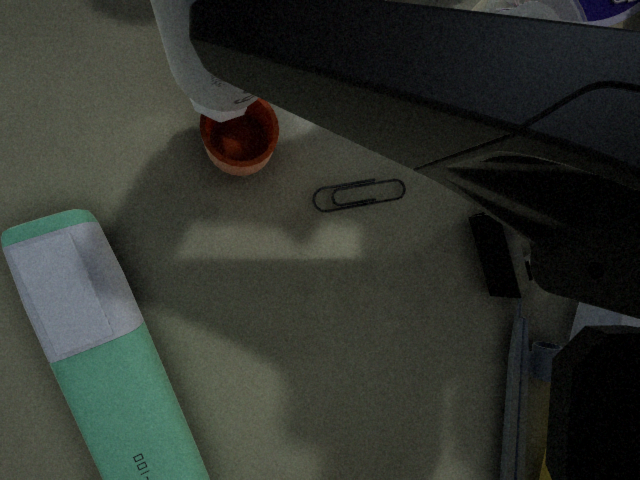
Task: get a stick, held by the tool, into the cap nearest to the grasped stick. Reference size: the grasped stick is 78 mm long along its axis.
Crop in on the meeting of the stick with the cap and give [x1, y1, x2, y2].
[120, 0, 350, 230]
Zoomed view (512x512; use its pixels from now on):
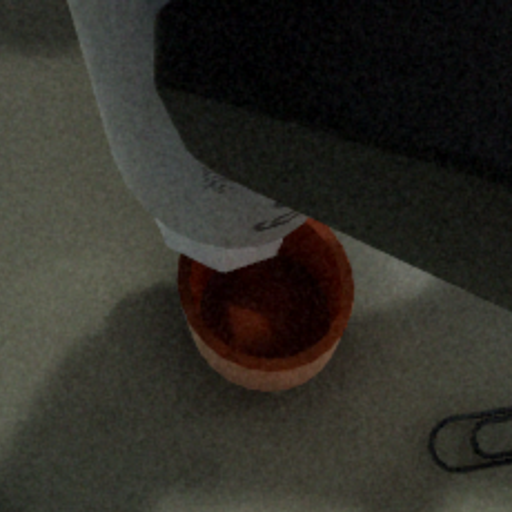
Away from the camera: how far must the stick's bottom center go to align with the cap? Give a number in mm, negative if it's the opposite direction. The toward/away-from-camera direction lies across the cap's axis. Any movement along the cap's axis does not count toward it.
-8.1
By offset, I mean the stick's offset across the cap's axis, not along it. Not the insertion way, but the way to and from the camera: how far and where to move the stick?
8.1 mm closer to the camera
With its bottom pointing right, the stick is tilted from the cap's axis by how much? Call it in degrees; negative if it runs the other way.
-3
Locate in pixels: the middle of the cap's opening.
x=268, y=284
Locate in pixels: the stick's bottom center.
x=221, y=197
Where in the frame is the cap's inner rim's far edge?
x=265, y=208
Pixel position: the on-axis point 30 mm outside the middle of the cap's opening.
x=273, y=190
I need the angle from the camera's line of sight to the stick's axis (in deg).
18
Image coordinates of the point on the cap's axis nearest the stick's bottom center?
x=268, y=271
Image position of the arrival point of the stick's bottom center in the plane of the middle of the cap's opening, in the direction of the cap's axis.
x=223, y=215
